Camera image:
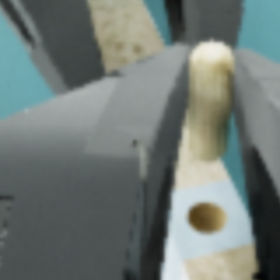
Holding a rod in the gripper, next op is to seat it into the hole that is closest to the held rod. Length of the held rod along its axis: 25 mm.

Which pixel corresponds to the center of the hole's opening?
[206, 217]
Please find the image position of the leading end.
[207, 150]
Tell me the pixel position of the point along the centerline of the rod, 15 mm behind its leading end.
[210, 93]
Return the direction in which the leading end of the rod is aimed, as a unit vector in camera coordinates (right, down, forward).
[-0.01, 0.81, 0.59]
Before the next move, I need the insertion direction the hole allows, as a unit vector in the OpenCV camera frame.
[0.00, 0.82, 0.57]
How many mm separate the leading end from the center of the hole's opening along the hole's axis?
14 mm
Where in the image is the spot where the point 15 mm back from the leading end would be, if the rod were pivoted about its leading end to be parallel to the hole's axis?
[210, 92]
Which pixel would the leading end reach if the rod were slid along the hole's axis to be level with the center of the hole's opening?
[205, 199]
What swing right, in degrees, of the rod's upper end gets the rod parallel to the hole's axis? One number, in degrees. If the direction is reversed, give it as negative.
0
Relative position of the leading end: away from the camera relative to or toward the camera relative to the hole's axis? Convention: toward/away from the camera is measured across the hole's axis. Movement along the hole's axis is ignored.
away
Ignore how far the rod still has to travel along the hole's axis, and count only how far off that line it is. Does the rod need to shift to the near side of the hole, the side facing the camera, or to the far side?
near
